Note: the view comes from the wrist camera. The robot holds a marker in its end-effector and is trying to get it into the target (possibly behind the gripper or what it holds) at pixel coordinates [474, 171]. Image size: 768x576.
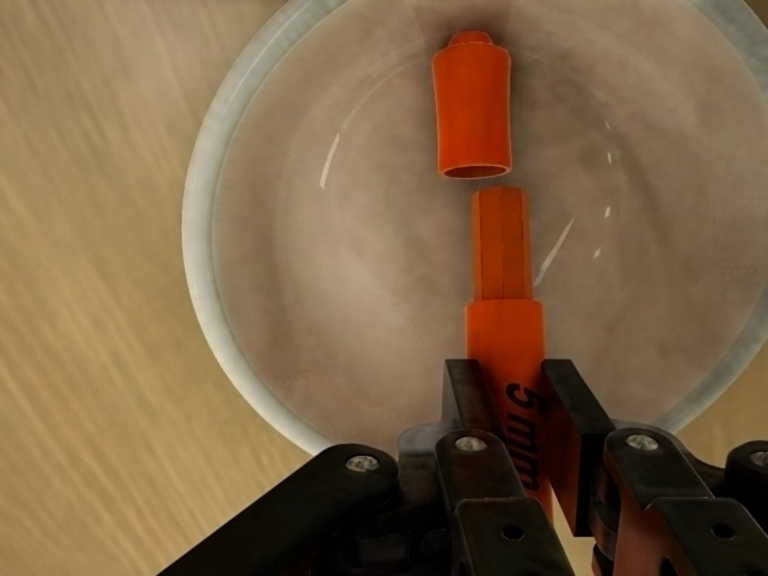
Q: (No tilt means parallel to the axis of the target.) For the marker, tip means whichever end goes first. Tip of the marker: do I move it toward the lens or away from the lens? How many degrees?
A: Toward the lens, 10°
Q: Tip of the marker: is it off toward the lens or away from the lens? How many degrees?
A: Away from the lens, 10°
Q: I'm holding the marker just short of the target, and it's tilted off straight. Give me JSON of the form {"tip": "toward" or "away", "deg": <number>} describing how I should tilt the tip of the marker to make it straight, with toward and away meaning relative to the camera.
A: {"tip": "toward", "deg": 10}
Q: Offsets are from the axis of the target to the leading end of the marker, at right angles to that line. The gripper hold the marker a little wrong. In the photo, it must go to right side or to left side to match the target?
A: Left side
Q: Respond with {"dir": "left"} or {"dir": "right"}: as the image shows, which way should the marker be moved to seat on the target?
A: {"dir": "left"}
